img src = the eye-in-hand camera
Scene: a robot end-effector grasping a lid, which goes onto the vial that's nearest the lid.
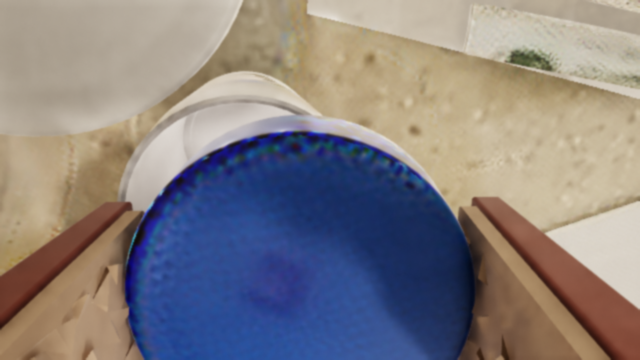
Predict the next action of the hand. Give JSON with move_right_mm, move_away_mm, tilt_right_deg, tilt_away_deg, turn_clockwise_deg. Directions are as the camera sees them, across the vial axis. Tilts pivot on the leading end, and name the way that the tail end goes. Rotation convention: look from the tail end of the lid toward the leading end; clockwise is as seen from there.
{"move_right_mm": -7.4, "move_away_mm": -3.3, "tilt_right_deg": 7, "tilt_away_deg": 2, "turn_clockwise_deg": 0}
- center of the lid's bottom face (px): (303, 265)
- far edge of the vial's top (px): (257, 324)
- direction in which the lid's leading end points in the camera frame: [0.00, -0.29, 0.96]
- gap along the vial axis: 10 mm
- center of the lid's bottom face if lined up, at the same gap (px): (244, 249)
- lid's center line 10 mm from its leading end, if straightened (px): (311, 307)
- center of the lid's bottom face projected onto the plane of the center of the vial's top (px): (296, 233)
